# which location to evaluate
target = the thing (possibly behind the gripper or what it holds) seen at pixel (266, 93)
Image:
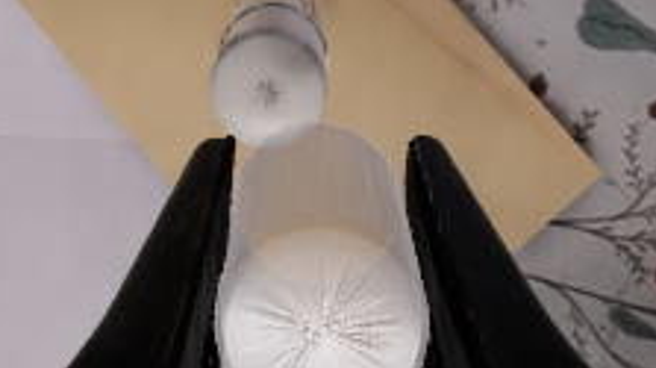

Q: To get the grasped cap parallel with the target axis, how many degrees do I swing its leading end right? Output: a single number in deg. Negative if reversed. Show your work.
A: Leading end at [316, 203]
20 mm back along its center line: [320, 298]
If it were straight, that would be at [319, 284]
The difference has a component of 1.7 px right
At about 8.12 px/mm, that's 1.7 / 8.12 = 0.2 mm
Its back end leans asin(0.2 / 20) = 1° that way, so its leading end points left
Answer: 1
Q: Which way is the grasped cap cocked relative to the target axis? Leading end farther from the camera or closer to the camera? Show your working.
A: Leading end at [316, 203]
20 mm back along its center line: [320, 298]
If it were straight, that would be at [319, 284]
The difference has a component of 14.3 px farther from the camera
At about 8.35 px/mm, that's 14.3 / 8.35 = 1.7 mm
Its back end leans asin(1.7 / 20) = 5° that way, so its leading end points closer to the camera
Answer: closer
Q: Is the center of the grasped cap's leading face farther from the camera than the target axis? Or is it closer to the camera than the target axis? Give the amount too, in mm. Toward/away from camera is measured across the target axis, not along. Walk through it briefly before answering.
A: Leading end at [316, 203], target at [266, 93]
Gap along the axis ≈ 24.5 mm
Pushed straight on, it lands at [314, 139]
Its miss has a component of 42.8 px farther from the camera
Scale that way ≈ 5.32 px/mm
Offset = 42.8 / 5.32 = 8.0 mm
Answer: farther, 8.0 mm
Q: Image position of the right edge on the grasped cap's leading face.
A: [401, 209]
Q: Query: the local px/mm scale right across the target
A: 5.2
